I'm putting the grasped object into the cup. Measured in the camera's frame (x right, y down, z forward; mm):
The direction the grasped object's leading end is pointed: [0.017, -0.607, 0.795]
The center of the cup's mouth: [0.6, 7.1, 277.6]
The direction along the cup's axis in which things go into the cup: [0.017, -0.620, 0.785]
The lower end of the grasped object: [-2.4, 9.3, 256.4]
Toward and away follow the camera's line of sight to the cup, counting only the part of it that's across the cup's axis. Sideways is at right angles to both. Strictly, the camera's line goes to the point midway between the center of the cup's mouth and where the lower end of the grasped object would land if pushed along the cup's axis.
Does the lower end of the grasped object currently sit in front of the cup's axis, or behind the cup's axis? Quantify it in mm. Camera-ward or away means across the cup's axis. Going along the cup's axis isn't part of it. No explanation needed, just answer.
in front, 11.4 mm
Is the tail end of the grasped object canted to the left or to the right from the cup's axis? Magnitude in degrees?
0°
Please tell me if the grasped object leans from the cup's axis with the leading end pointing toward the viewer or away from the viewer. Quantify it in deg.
away, 1°
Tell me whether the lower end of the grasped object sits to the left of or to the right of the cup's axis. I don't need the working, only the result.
left
